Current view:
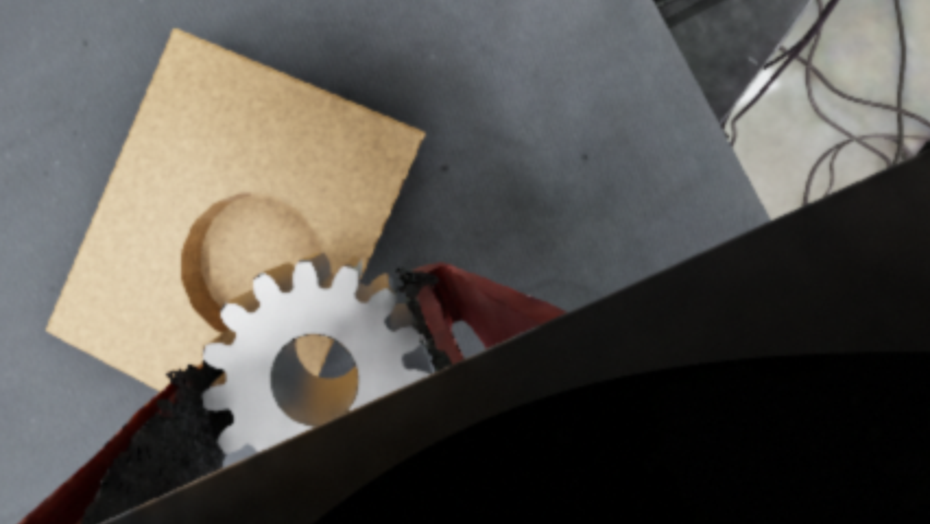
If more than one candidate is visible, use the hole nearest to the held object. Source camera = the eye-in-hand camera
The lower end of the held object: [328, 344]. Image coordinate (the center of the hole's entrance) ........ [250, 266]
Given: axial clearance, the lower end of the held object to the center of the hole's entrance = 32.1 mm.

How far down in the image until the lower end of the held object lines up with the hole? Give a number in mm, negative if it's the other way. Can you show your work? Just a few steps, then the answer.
Leading end at [328, 344], hole at [250, 266]
Gap along the axis ≈ 32.1 mm
Pushed straight in, it lands at [344, 310]
Its miss has a component of 41.4 px down in the image
Scale that way ≈ 3.28 px/mm
Offset = 41.4 / 3.28 = 12.6 mm
Final answer: -12.6
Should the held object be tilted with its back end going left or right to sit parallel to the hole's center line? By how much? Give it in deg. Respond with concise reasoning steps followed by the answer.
Leading end at [328, 344]
20 mm back along its center line: [317, 370]
If it were straight, that would be at [313, 377]
The difference has a component of 4.5 px right
At about 5.22 px/mm, that's 4.5 / 5.22 = 0.9 mm
Its back end leans asin(0.9 / 20) = 3° that way, so its leading end points left
Final answer: Left, 3 deg
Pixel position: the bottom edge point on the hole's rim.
[250, 341]
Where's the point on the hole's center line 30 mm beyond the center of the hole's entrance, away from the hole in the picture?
[212, 285]
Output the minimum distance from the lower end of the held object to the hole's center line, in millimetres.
31.9 mm
